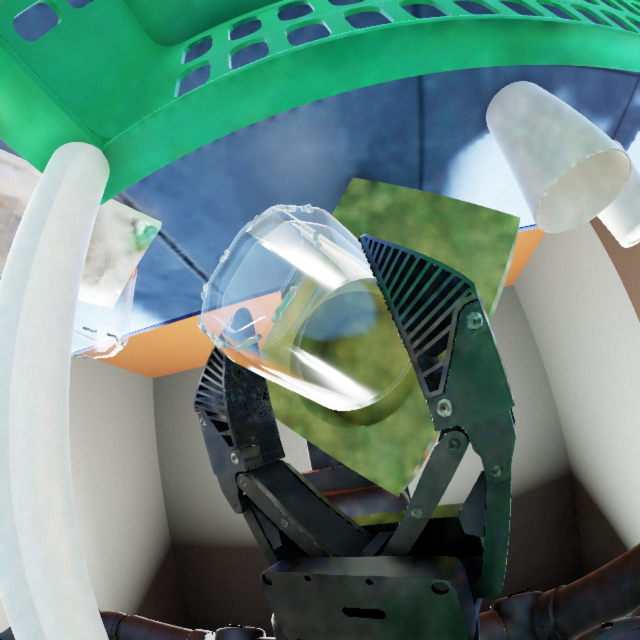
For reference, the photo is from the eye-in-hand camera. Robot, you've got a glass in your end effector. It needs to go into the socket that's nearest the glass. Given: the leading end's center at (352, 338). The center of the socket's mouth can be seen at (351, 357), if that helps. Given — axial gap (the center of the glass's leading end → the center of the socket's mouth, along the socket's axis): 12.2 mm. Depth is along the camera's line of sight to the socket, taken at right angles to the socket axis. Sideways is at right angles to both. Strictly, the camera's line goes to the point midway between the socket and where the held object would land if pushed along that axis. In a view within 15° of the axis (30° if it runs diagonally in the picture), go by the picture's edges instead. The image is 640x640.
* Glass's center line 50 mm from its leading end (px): (285, 292)
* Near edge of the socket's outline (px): (410, 393)
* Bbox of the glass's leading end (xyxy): [296, 274, 421, 410]
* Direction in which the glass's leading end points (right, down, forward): [0.60, 0.40, 0.69]
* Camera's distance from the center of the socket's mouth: 17.4 cm
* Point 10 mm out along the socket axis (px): (344, 353)
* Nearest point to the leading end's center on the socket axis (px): (342, 353)
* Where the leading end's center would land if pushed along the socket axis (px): (359, 343)

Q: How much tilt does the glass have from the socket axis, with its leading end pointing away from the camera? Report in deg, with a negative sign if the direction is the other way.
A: -15

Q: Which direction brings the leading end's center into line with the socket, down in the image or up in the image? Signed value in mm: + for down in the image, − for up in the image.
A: 9.0

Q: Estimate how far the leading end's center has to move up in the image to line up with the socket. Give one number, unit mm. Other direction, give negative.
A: -9.0

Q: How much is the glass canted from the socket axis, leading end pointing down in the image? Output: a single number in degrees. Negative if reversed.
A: 1

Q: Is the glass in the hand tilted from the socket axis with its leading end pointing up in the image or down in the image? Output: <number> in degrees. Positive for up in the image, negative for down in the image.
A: -1
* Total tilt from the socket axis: 15 degrees
